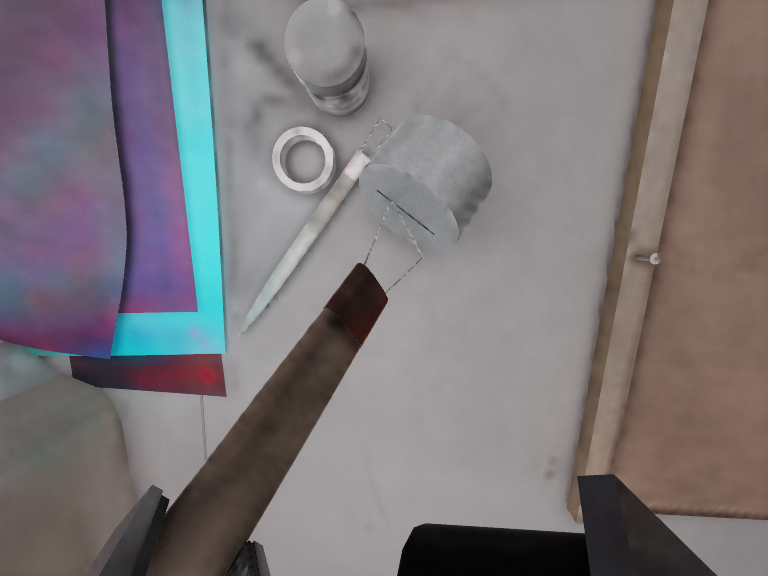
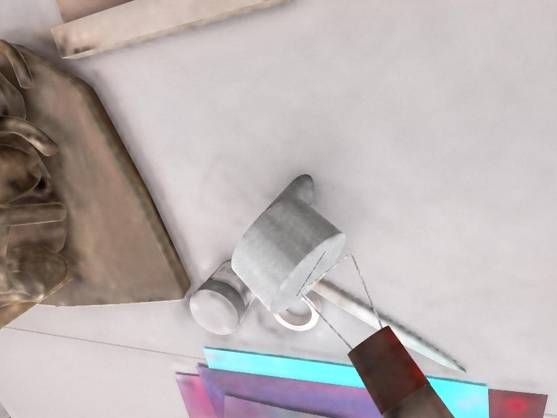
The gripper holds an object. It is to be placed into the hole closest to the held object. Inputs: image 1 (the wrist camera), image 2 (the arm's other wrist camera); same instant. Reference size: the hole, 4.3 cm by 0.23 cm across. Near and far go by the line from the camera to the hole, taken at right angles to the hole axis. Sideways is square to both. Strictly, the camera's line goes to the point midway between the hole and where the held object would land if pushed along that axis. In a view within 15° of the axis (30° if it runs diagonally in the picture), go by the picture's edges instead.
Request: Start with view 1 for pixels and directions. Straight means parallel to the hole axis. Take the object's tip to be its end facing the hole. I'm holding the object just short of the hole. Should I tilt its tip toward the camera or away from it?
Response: Toward the camera.
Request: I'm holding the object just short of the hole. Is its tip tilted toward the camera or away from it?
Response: Away from the camera.
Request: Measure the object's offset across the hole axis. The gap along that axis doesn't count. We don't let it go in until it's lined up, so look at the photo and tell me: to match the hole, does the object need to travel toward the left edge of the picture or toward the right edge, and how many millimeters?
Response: Toward the left edge, 7.1 mm
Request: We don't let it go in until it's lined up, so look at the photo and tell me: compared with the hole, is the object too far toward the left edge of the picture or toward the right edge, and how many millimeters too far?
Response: Toward the right edge, 7.1 mm
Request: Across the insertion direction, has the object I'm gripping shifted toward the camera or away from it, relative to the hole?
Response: It has shifted away from the camera.
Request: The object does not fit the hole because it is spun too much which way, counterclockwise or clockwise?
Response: clockwise
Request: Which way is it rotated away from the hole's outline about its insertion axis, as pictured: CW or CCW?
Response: CW
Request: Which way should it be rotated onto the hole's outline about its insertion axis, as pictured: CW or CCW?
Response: CCW
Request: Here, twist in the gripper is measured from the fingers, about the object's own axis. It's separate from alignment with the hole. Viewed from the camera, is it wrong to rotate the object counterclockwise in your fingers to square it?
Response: No
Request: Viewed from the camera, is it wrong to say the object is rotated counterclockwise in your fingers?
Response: Yes
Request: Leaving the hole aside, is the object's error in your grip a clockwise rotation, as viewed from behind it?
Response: Yes
